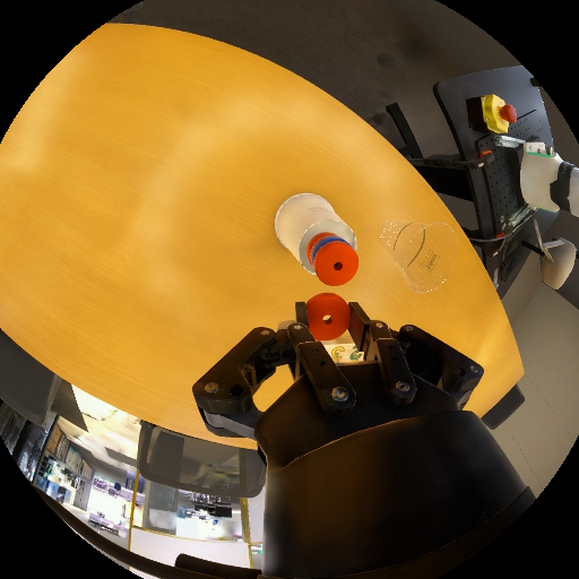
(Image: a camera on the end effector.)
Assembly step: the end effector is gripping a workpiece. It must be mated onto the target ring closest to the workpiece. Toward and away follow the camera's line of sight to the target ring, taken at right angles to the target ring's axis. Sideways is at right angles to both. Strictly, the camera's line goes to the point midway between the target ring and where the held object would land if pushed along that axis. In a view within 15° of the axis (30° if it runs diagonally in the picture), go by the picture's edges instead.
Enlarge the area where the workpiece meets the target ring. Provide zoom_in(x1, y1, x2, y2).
zoom_in(260, 230, 410, 380)
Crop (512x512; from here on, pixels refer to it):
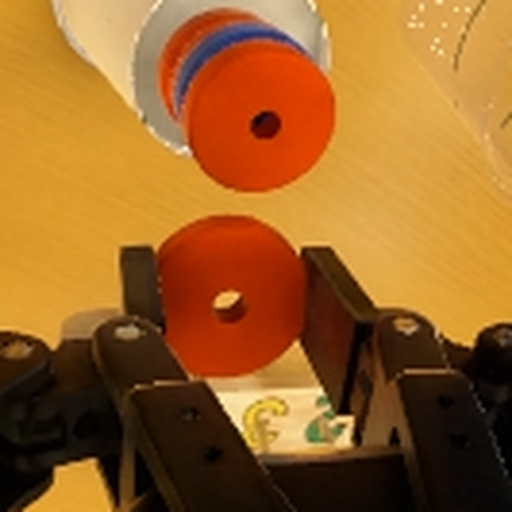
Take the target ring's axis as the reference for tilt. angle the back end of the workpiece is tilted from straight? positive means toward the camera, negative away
+13.0°
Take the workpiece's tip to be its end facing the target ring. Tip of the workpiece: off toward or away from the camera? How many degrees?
Away, 13.0°
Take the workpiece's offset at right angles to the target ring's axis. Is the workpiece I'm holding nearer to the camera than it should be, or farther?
It's farther than it should be.
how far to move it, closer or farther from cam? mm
closer, 19 mm
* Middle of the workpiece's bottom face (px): (222, 289)
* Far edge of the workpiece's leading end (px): (259, 348)
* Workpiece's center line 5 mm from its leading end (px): (226, 298)
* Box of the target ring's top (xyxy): [190, 51, 337, 194]
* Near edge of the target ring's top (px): (232, 62)
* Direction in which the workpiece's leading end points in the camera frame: [-0.02, -0.31, 0.95]
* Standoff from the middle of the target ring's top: 21 mm
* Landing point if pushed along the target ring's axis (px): (201, 241)
